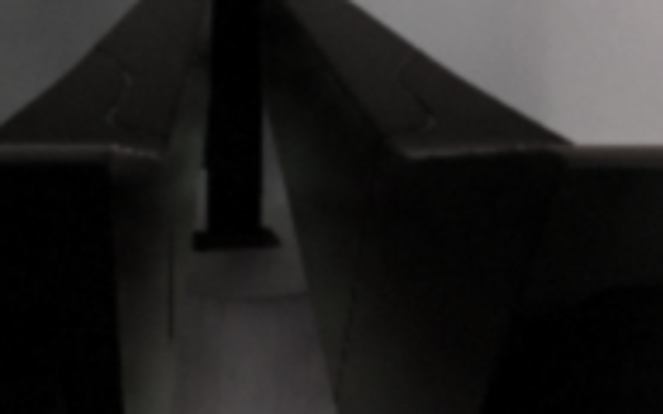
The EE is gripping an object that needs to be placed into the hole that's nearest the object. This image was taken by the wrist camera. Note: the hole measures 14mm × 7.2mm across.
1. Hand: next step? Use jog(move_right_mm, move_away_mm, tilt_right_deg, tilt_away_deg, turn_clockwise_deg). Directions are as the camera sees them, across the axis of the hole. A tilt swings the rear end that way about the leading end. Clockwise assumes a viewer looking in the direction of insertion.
jog(-0.1, 0.1, 1, 0, -5)
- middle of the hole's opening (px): [232, 238]
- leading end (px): [233, 234]
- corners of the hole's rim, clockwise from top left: [183, 231], [269, 226], [284, 246], [192, 252]
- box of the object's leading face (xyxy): [205, 230, 261, 237]
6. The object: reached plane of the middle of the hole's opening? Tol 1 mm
yes
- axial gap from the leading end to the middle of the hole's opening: 1 mm
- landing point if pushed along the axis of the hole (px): [233, 239]
